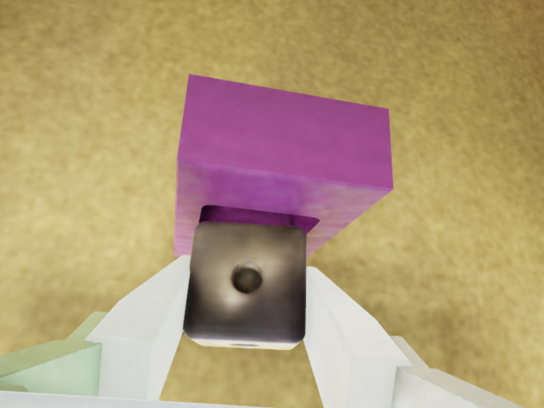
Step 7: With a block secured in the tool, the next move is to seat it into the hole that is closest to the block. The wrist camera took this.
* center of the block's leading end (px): (251, 237)
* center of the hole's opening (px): (253, 229)
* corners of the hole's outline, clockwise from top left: (202, 203), (322, 218), (291, 248), (195, 238)
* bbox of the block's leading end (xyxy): [195, 218, 306, 253]
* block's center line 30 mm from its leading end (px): (245, 328)
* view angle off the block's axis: 73 deg
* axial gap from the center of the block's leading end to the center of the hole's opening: 2.5 mm
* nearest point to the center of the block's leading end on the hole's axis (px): (252, 236)
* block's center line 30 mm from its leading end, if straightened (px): (245, 328)
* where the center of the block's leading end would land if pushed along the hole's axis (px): (251, 230)
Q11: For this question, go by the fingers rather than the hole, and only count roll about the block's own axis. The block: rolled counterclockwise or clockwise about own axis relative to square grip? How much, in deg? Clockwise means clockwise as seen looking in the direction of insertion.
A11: counterclockwise, 4 deg
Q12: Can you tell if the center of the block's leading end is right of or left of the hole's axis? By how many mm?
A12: left, 0.5 mm
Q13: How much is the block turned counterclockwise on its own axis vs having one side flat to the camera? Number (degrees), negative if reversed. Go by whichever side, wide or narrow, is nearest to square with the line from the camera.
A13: 2
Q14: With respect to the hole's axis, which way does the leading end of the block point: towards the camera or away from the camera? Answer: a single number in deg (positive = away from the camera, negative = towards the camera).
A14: 1
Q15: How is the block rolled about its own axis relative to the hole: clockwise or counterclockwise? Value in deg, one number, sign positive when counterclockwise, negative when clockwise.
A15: 11
